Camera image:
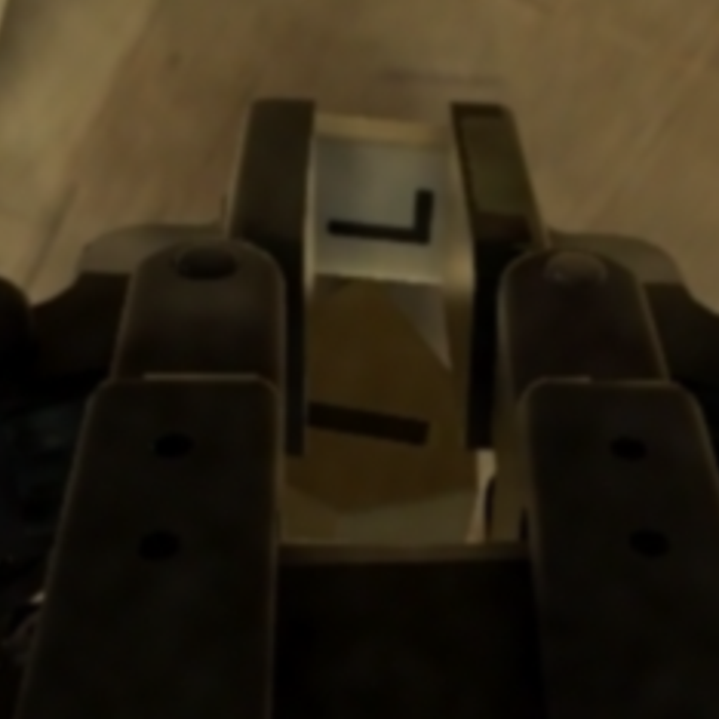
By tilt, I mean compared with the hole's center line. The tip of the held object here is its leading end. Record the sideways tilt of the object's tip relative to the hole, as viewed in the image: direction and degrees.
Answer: Right, 7.7°

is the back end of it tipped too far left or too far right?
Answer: left

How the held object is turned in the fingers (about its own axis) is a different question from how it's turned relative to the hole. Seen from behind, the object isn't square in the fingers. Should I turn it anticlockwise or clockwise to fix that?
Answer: anticlockwise

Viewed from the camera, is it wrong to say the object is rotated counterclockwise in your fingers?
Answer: Yes

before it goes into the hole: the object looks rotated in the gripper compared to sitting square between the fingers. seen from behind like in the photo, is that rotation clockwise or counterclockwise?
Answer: clockwise

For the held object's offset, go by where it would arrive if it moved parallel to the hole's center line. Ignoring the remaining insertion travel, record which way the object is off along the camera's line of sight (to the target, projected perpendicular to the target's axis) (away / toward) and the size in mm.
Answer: Toward, 4.8 mm

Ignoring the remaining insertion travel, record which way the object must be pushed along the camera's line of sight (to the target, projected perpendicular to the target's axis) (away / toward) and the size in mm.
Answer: Away, 4.8 mm

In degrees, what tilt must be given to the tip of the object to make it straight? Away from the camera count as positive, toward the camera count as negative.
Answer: -10.5°
